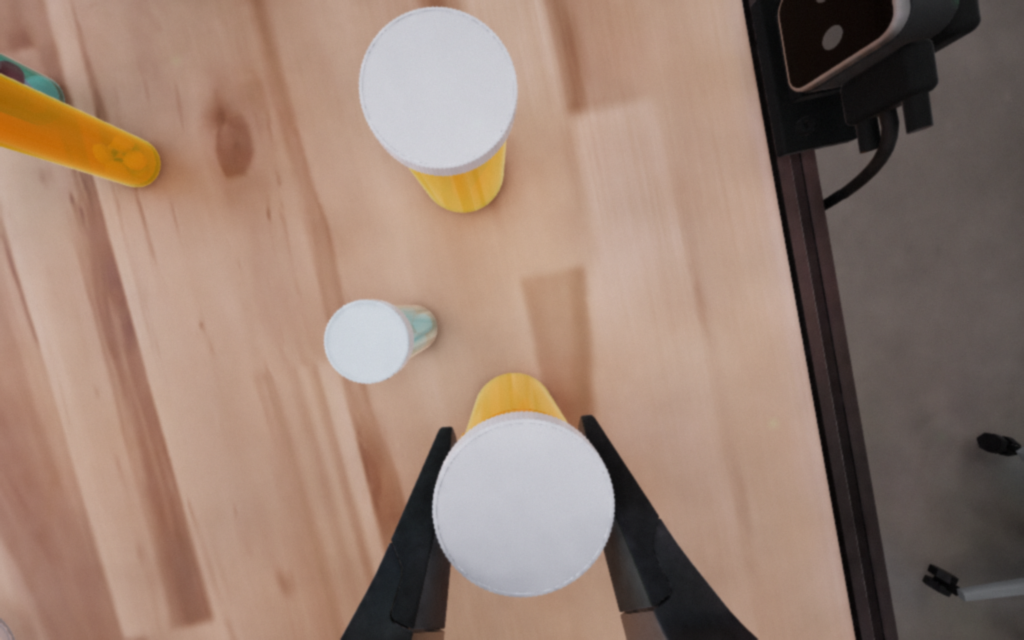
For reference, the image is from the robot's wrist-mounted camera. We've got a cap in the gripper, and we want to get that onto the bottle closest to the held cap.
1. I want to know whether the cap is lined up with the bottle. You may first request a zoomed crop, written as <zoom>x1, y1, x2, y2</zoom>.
<zoom>410, 330, 670, 590</zoom>
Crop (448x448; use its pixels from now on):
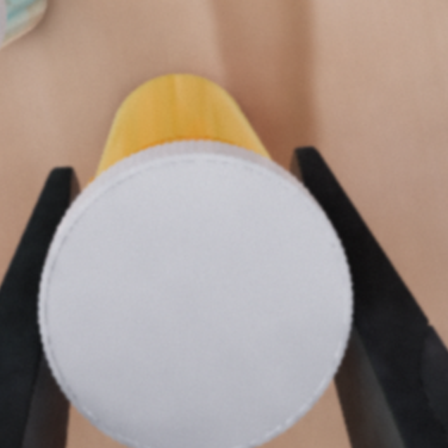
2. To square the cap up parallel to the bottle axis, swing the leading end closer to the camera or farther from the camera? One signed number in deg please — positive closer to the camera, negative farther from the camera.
0
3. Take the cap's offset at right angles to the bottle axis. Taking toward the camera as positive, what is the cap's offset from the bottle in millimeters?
1.9 mm
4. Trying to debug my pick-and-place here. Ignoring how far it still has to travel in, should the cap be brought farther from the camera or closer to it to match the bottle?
Farther
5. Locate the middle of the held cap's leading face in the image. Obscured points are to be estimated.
[194, 286]
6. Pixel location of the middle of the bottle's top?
[192, 250]
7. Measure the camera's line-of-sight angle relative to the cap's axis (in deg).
29°
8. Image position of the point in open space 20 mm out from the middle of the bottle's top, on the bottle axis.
[200, 314]
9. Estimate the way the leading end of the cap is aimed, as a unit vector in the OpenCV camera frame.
[-0.04, -0.04, 1.00]
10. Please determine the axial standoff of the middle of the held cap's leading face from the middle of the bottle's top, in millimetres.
15.4 mm
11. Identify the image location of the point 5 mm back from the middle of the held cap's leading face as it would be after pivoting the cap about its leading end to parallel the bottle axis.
[196, 304]
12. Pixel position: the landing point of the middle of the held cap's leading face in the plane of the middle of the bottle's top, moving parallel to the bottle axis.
[189, 240]
